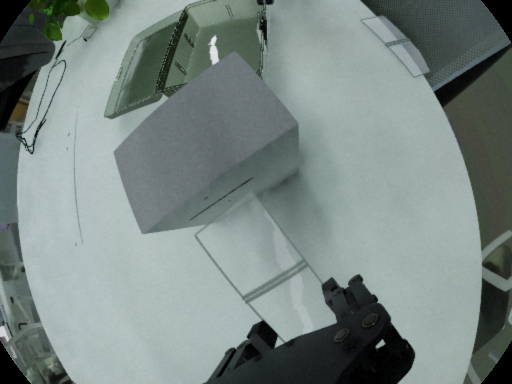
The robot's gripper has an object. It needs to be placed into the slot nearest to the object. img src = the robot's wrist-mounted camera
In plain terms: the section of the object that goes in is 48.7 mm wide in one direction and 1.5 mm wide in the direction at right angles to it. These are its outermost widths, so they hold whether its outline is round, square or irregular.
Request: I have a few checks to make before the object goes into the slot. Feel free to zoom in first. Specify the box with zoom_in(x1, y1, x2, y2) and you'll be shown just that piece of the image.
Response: zoom_in(80, 84, 380, 384)
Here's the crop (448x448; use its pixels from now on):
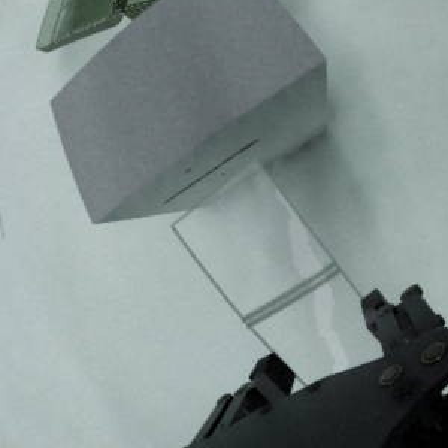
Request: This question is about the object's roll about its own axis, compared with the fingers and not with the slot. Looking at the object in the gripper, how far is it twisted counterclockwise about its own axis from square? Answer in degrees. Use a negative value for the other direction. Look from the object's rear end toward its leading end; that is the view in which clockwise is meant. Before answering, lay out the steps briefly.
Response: Across its leading end, its midline runs from (170,225) to (256,157)
Square in the fingers, that would run from (169,225) to (256,157)
So it's rolled about 1° counterclockwise
=> 1
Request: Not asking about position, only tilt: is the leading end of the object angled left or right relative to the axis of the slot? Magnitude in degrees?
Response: 6° left
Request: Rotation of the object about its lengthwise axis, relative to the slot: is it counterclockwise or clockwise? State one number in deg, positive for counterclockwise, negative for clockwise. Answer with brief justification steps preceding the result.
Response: Across its leading end, its midline runs from (170,225) to (256,157)
Matched to the slot, that would run from (169,225) to (256,157)
So it's rolled about 2° counterclockwise
=> 2
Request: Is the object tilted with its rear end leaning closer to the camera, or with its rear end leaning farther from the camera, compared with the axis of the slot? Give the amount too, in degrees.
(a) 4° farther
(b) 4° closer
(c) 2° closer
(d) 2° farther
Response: a
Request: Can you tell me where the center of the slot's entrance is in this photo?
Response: (208,173)
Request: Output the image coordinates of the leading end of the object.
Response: (210,193)
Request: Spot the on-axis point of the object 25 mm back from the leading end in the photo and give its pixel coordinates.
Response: (247,242)
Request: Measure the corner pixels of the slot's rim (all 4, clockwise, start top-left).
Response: (162,203), (258,138), (259,139), (165,203)
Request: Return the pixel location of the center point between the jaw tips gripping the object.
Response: (326,338)
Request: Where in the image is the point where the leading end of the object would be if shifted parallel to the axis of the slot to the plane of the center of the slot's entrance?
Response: (201,177)
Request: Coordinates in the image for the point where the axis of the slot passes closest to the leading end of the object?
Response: (217,189)
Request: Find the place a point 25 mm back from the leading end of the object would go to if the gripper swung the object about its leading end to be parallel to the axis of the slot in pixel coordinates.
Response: (241,246)
